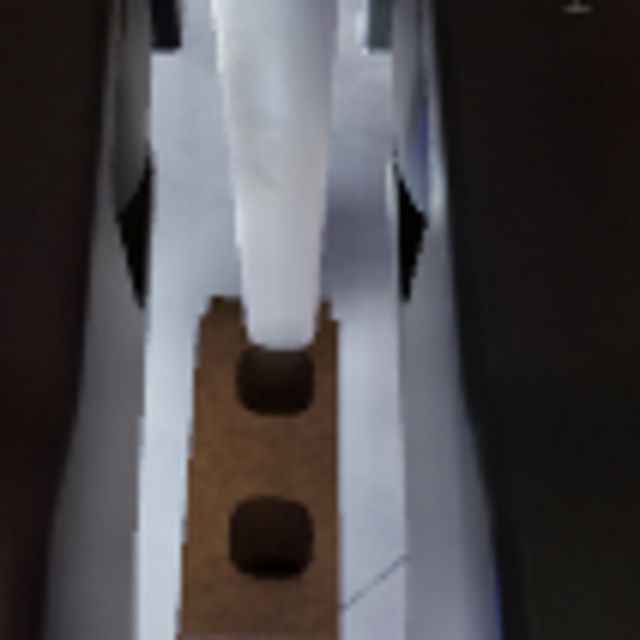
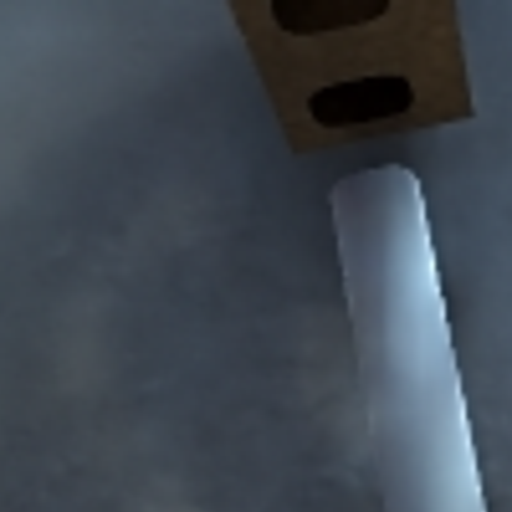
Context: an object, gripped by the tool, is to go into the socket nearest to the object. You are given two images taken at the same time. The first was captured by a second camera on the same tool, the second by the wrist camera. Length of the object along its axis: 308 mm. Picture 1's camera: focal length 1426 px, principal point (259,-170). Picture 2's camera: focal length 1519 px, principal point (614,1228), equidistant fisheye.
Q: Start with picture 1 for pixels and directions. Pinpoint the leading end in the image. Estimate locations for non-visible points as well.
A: (281,321)
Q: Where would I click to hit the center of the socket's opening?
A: (275,379)
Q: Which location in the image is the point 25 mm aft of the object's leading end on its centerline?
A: (280,273)
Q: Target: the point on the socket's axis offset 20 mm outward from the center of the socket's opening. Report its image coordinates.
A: (277,327)
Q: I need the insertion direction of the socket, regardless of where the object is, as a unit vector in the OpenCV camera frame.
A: [0.00, 0.68, 0.73]
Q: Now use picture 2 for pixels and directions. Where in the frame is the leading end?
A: (373,185)
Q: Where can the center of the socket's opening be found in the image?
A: (361,101)
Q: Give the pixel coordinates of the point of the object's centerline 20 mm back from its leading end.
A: (397,309)
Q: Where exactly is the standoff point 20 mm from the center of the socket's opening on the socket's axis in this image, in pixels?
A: (385,232)
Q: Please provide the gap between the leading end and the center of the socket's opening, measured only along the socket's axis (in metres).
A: 0.0102
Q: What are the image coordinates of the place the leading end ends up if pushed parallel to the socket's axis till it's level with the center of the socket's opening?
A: (361,121)
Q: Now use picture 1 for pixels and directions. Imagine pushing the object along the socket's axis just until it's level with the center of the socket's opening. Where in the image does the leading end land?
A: (280,348)
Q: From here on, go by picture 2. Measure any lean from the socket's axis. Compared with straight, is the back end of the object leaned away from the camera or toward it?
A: Toward the camera
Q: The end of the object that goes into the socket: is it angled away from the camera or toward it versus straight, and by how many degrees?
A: Away from the camera, 9°
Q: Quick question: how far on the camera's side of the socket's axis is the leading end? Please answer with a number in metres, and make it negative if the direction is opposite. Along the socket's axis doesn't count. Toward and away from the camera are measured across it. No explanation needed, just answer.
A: -0.0053
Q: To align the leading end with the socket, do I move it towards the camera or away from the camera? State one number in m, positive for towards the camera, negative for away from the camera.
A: 0.0053
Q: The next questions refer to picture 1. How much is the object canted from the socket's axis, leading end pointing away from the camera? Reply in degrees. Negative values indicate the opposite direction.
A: 9
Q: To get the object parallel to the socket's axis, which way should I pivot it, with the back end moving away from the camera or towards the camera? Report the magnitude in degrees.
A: 9 degrees away
